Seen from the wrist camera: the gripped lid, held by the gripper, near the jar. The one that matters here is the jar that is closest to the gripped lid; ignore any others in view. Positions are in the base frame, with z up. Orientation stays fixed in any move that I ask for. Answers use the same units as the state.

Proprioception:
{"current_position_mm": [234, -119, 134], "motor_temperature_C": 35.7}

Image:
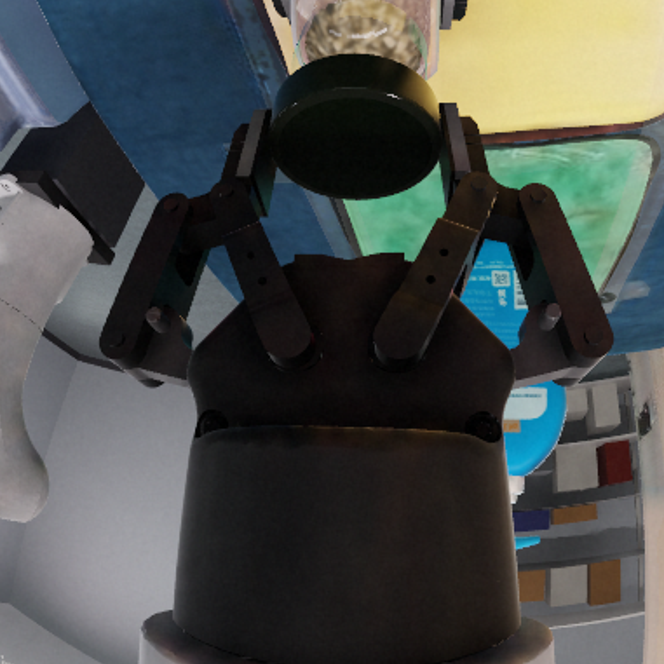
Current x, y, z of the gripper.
[234, -119, 134]
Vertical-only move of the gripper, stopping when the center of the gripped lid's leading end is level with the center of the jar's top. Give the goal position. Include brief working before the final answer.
Now at [234, -119, 134]
Move by [0, 0, -38]
x: 234 + 0 = 234
y: -119 + 0 = -119
z: 134 - 38 = 96
Answer: [234, -119, 96]
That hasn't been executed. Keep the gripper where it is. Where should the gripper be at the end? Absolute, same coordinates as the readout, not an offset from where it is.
[234, -119, 134]
